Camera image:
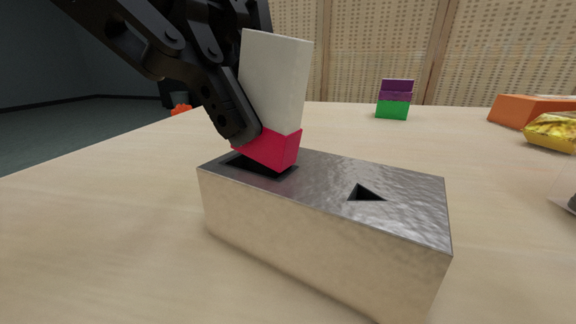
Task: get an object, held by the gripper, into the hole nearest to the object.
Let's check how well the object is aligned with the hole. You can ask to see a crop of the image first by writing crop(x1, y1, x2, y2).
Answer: crop(130, 10, 380, 260)
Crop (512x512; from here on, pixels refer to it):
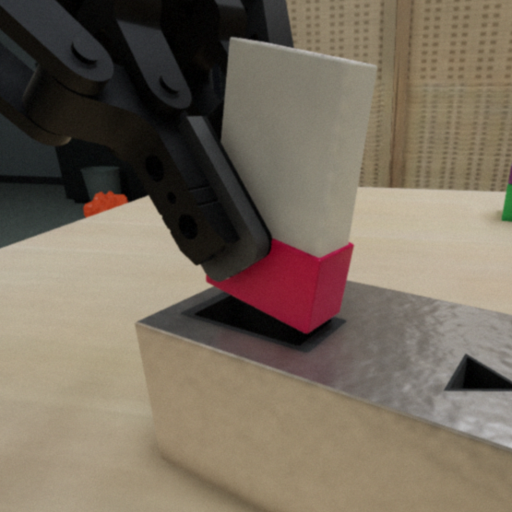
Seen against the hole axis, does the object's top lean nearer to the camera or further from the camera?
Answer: Nearer
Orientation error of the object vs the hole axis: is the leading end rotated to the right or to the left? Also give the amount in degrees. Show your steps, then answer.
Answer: Leading end at [272, 296]
50 mm back along its center line: [293, 120]
If it were straight, that would be at [263, 115]
The difference has a component of 29.3 px to the right
At about 4.03 px/mm, that's 29.3 / 4.03 = 7.3 mm
Its top leans asin(7.3 / 50) = 8° that way, so its leading end points to the left
=> Left, 8°
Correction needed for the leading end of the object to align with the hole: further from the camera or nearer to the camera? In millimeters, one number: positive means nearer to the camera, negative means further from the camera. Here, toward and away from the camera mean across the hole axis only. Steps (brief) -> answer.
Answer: Leading end at [272, 296], hole at [262, 317]
Gap along the axis ≈ 7.7 mm
Pushed straight in, it lands at [273, 319]
Its miss has a component of 3.4 px nearer to the camera
Scale that way ≈ 1.41 px/mm
Offset = 3.4 / 1.41 = 2.4 mm
=> -2.4
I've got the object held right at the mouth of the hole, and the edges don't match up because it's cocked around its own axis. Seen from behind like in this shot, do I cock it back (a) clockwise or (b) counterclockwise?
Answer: b
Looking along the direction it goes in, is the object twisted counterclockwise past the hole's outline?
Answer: No.
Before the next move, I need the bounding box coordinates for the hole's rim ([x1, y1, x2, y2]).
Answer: [192, 294, 333, 346]
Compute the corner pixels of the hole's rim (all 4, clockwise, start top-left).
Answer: [192, 314], [233, 294], [333, 319], [298, 346]
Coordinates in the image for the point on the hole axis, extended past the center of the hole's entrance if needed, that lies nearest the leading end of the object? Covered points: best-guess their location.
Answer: [260, 294]
